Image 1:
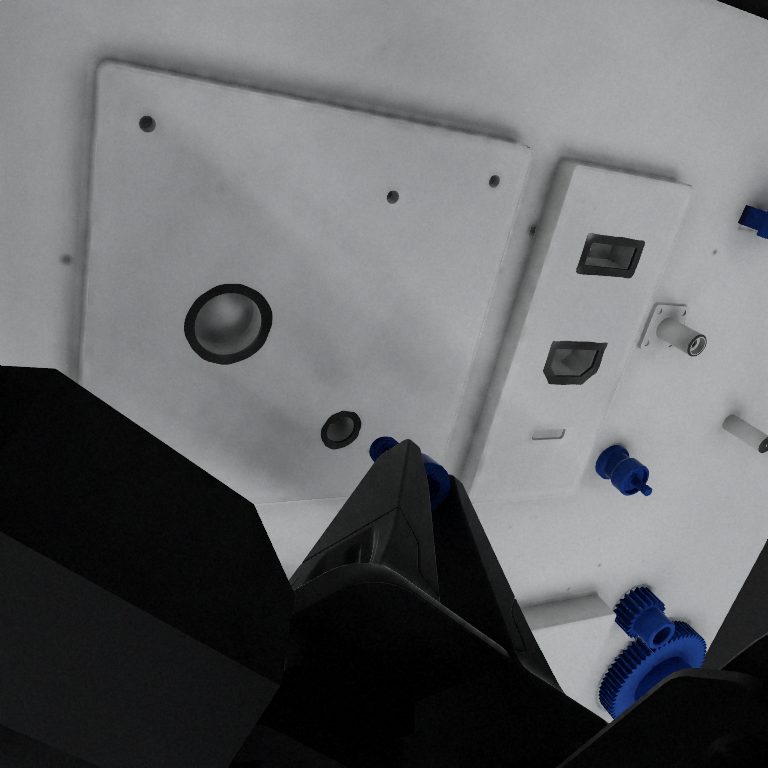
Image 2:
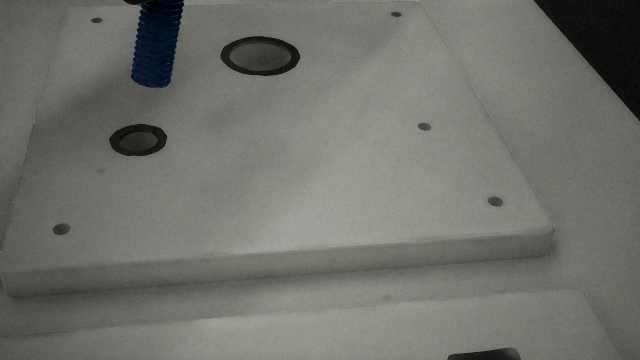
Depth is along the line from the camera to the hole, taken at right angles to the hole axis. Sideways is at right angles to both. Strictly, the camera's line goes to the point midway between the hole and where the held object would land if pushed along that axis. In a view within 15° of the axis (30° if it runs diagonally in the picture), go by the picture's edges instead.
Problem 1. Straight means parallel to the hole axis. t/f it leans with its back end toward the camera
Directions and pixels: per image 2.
false

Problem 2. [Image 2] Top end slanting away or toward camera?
away

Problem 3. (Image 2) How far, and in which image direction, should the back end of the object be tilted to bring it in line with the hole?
14° to the left

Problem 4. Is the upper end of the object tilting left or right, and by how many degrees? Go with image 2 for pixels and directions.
Right, 14 degrees

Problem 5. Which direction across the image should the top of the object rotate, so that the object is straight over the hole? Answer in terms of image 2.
Left

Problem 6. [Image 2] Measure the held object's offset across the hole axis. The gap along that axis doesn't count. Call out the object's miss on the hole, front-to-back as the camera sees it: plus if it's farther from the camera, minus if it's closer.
-5 mm

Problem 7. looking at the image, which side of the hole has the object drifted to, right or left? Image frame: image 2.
right

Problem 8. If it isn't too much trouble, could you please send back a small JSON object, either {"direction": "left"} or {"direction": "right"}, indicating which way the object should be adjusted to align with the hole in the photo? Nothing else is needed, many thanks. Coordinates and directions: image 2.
{"direction": "left"}
